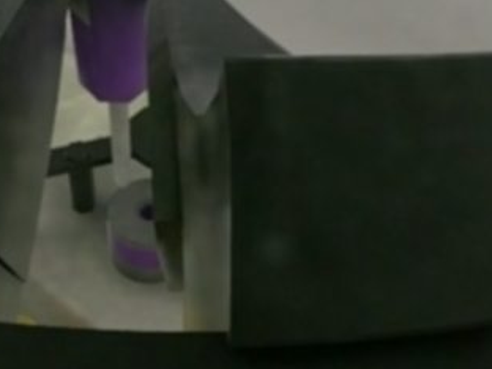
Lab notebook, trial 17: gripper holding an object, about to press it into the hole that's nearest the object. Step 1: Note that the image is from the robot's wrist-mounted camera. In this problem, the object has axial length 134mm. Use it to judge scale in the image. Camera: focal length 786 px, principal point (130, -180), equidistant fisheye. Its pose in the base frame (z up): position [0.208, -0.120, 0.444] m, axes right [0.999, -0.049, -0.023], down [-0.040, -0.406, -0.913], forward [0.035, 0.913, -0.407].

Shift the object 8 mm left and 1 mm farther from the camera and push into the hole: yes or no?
No. That move goes the wrong way. Tilt the object's back end 17.7° farther from the camera, pivoting on its bottom. Shift the object 8 mm right and 1 mm farther from the camera. Then push it straight in.

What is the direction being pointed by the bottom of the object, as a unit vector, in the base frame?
[0.01, 0.30, -0.95]

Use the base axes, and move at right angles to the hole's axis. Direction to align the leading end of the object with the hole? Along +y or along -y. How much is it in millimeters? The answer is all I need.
1 mm +y

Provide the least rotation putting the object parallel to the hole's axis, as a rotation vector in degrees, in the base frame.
[-18, 0, 0]

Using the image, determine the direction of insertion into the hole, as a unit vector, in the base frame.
[0.00, 0.00, -1.00]
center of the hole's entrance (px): (150, 209)
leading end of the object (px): (123, 183)
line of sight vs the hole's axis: 37.5°
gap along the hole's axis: 15 mm
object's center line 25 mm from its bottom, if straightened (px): (120, 129)
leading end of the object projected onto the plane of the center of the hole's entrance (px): (124, 212)
